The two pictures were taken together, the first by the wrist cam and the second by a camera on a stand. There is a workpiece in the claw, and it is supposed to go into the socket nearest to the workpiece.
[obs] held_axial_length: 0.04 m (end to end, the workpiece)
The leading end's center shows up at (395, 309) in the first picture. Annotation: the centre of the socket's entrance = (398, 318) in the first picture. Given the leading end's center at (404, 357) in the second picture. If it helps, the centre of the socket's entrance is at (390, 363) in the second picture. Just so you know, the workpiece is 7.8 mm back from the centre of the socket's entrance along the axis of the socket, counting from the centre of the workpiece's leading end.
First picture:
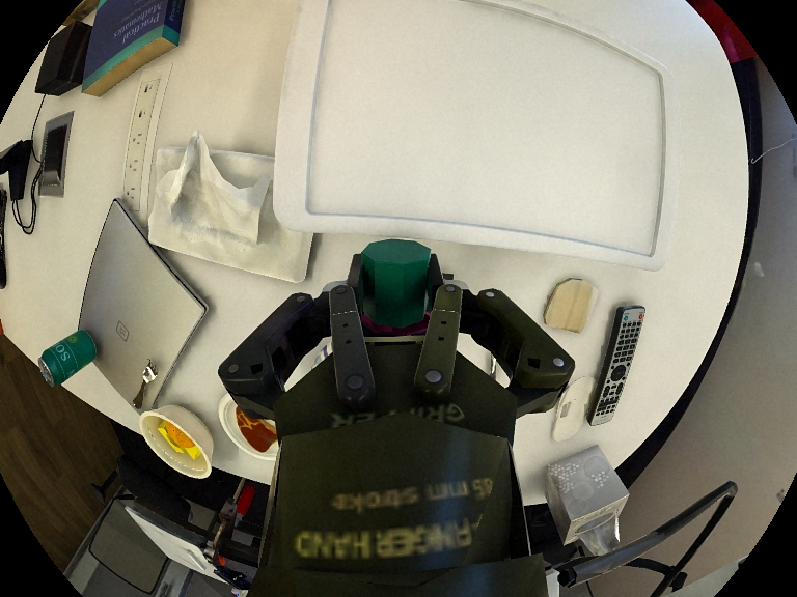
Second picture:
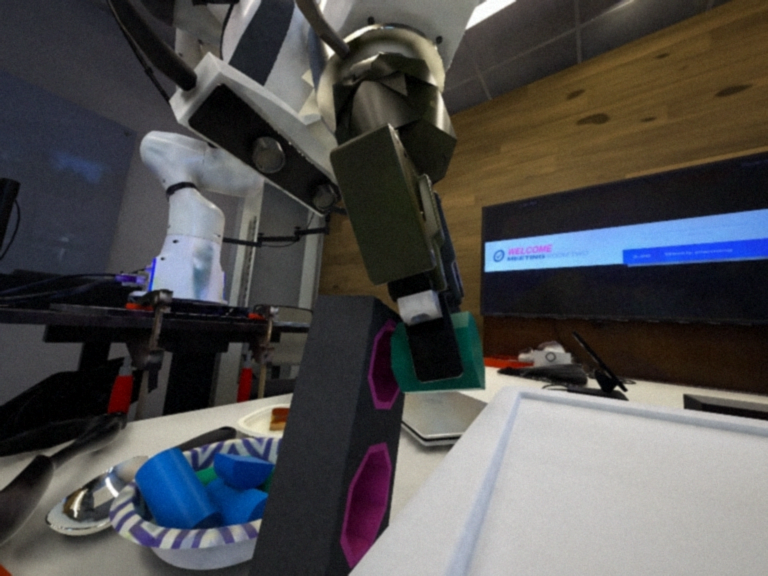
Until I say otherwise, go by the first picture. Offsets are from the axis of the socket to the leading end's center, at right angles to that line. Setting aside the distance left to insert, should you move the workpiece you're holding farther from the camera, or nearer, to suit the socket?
Farther
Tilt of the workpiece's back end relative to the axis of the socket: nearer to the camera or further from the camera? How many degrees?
Nearer, 12 deg
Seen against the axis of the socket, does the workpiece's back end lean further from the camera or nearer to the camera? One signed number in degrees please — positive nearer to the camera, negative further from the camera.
12
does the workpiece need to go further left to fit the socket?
no
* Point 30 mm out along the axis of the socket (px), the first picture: (399, 273)
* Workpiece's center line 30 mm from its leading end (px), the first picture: (396, 265)
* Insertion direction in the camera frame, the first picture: [-0.02, 0.95, 0.32]
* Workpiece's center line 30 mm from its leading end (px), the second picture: (458, 352)
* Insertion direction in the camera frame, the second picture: [-0.90, 0.00, 0.43]
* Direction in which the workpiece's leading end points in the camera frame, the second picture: [-0.90, 0.20, 0.40]
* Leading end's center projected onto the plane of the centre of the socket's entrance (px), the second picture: (392, 356)
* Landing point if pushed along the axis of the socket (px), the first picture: (395, 321)
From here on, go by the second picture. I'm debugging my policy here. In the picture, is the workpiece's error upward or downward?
Upward
